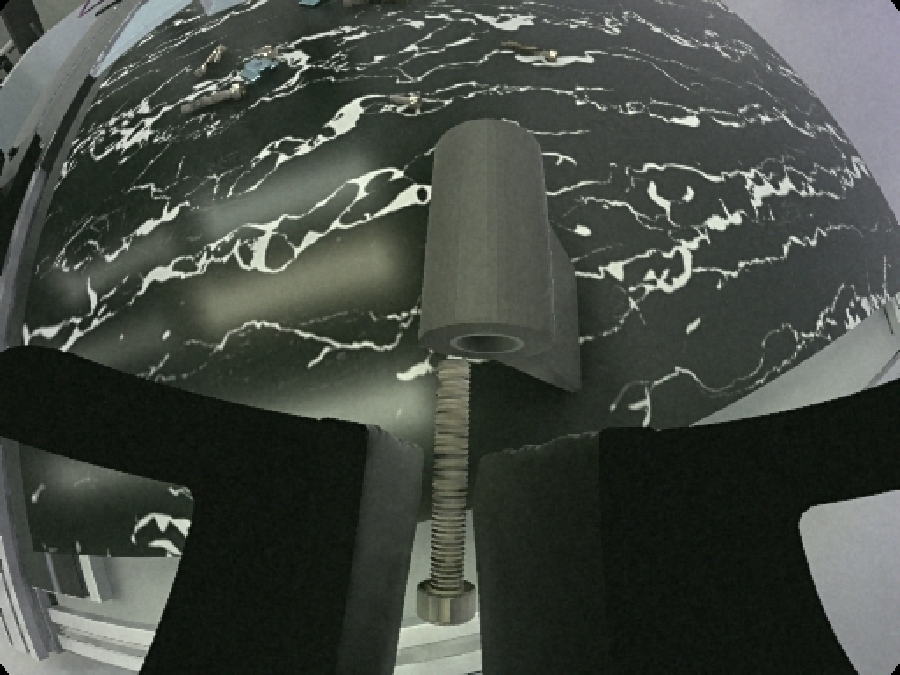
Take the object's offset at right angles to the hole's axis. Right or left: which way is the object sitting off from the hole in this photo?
left
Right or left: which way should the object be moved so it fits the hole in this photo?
right
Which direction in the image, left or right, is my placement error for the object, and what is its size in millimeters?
Left, 5.9 mm
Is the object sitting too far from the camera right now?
No
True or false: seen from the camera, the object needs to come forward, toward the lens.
False
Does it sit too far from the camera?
No.
